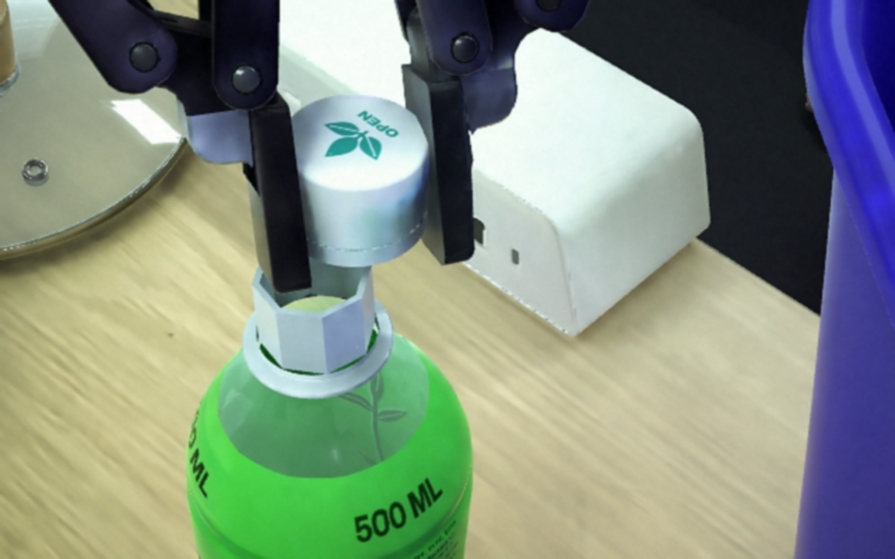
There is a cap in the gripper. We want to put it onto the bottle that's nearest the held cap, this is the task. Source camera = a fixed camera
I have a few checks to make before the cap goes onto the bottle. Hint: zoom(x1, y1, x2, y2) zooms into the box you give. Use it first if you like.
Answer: zoom(70, 10, 470, 410)
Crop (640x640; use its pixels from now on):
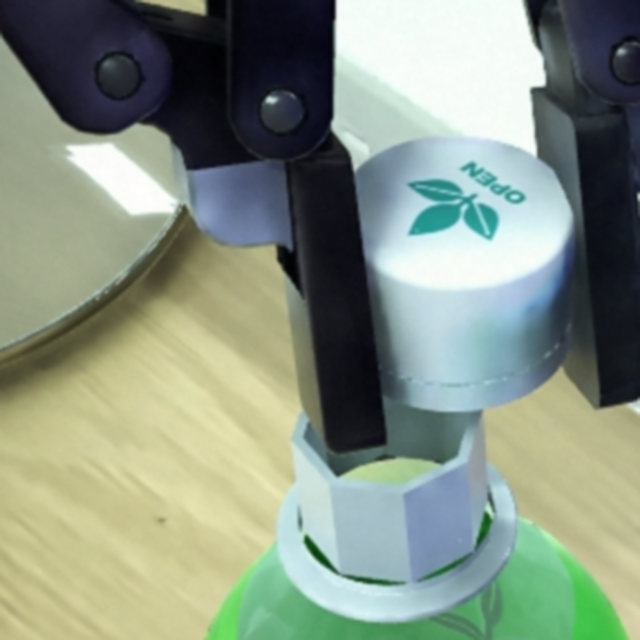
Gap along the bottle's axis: 0.0067 m
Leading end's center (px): [455, 332]
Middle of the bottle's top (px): [387, 424]
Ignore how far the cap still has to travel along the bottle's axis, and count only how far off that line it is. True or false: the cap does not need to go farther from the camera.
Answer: True
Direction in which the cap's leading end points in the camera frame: [-0.04, 0.72, 0.70]
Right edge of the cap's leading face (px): [571, 327]
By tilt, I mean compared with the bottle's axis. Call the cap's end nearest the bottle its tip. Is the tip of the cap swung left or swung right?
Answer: It's swung left.
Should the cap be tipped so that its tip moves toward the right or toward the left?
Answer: Its tip should move toward the right.
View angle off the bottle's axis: 44°
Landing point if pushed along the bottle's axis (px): [458, 370]
